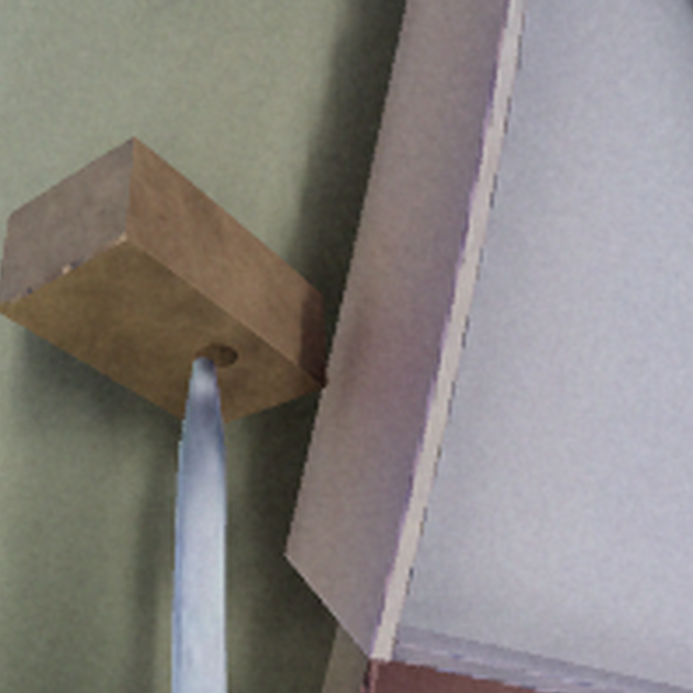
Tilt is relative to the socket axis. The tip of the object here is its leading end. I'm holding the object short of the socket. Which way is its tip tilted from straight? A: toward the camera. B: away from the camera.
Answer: B
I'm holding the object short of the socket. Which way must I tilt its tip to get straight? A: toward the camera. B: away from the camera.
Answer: A
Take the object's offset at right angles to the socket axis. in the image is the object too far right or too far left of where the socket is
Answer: too far left
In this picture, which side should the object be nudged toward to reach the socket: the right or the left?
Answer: It should be nudged toward the right.
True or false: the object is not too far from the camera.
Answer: True
